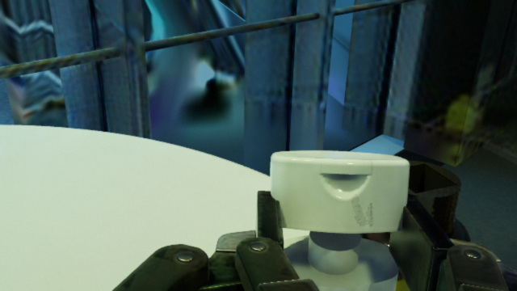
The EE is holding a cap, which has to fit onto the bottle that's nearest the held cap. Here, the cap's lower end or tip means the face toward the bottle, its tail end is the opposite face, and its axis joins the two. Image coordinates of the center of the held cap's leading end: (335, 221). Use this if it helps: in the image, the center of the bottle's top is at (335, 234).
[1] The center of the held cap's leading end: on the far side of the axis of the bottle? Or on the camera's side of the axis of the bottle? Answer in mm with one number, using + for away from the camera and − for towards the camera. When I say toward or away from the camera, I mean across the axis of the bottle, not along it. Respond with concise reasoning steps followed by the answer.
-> Lower end at (335, 221), bottle at (335, 234)
Gap along the axis ≈ 5.6 mm
Pushed straight on, it lands at (334, 235)
Its miss has a component of 0.5 px towards the camera
Scale that way ≈ 1.63 px/mm
Offset = 0.5 / 1.63 = 0.3 mm
So: -0.3
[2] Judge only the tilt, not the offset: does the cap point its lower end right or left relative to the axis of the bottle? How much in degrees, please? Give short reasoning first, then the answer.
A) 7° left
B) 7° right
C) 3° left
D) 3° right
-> Lower end at (335, 221)
20 mm back along its center line: (338, 164)
If it were straight, that would be at (340, 170)
The difference has a component of 2.6 px left
At about 3.01 px/mm, that's 2.6 / 3.01 = 0.9 mm
Its tail end leans asin(0.9 / 20) = 3° that way, so its lower end points right
So: D
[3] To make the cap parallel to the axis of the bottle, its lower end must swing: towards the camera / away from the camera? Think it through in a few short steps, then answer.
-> If it were straight, the cap would be seen about 57° from end-on
It's seen about 76° from end-on
Its tail end leans 76 - 57 = 19° away from the camera, so its lower end points towards the camera
So: Away
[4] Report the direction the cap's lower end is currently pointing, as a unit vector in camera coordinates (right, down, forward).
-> [-0.03, 1.00, 0.09]
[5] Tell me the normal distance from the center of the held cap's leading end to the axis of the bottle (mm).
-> 0.4 mm
